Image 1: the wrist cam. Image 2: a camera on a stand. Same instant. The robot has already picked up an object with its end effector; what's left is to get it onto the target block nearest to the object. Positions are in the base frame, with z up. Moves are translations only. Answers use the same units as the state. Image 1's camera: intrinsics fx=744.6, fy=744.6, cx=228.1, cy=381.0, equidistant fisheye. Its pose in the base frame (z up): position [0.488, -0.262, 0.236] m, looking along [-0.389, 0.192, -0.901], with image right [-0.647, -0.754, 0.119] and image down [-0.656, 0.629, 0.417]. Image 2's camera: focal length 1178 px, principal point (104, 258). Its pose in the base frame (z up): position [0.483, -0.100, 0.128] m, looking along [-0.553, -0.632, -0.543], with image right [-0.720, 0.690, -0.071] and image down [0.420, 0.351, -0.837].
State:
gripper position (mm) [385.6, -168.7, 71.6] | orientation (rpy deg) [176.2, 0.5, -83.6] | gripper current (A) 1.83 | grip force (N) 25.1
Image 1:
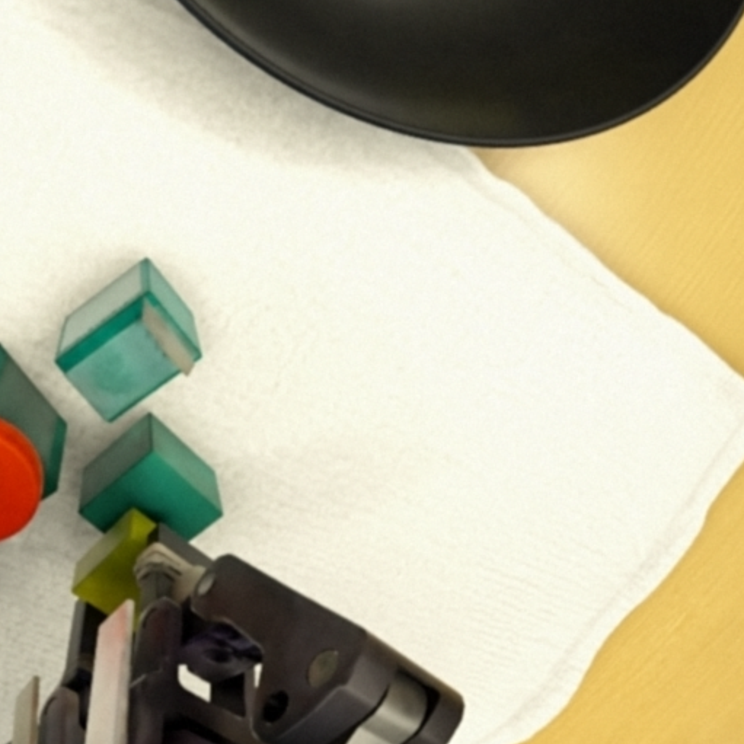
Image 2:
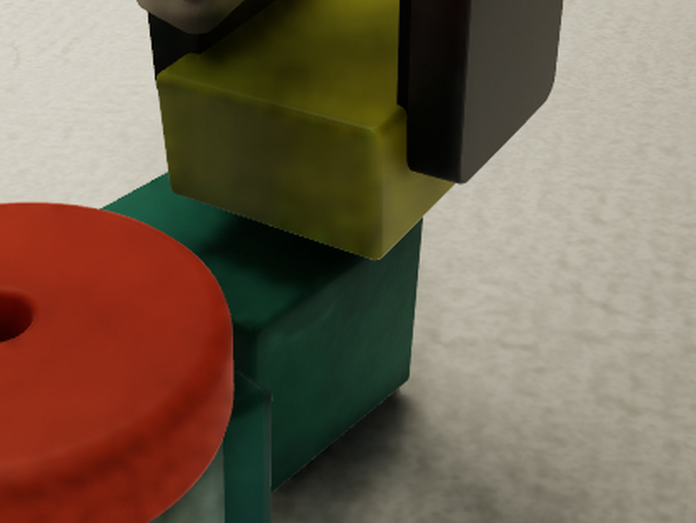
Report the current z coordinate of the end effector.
71.6 mm
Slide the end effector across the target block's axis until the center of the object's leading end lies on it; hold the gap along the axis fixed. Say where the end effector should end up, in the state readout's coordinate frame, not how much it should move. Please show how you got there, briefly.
Now at [385.6, -168.7, 71.6]
Move by [6.1, -10.0, 0.0]
x: 385.6 + 6.1 = 391.7
y: -168.7 - 10.0 = -178.7
z: 71.6 + 0.0 = 71.6
=> [391.7, -178.7, 71.6]
